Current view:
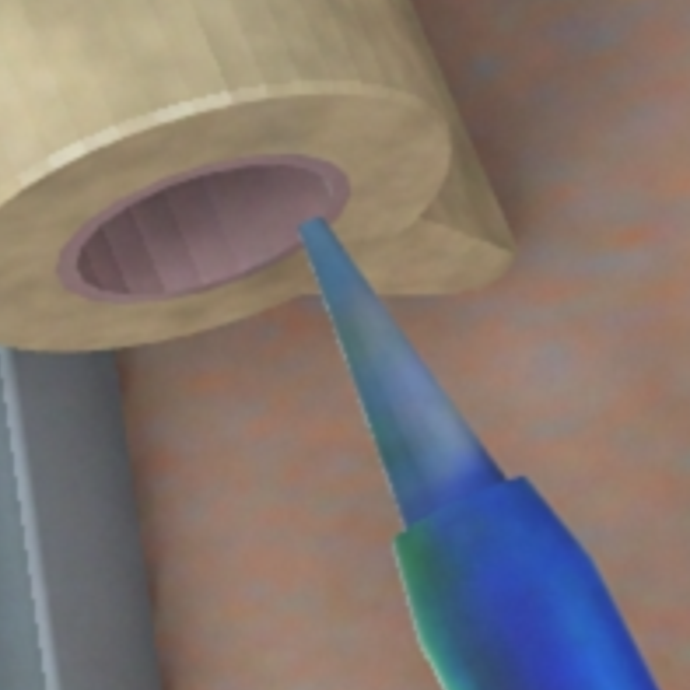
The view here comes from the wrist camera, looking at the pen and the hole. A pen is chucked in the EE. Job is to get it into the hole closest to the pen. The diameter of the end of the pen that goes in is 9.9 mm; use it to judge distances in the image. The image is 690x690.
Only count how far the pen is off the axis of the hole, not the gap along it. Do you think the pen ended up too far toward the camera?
Yes

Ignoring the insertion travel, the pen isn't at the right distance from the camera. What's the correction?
Move it farther from the camera.

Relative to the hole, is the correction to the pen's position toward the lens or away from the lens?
Away from the lens

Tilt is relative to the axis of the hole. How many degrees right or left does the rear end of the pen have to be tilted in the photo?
4° left.

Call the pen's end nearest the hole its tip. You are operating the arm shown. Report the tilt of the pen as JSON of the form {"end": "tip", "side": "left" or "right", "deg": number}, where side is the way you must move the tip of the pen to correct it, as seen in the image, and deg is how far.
{"end": "tip", "side": "right", "deg": 4}

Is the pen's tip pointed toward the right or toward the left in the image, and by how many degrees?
Toward the left, 4°

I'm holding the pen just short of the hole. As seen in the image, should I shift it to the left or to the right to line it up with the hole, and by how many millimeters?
To the left, 5.7 mm

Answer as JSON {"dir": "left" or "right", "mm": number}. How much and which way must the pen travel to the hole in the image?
{"dir": "left", "mm": 5.7}

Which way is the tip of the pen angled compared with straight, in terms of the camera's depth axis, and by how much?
Toward the camera, 7°

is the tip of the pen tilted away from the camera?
no

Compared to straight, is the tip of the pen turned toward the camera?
Yes
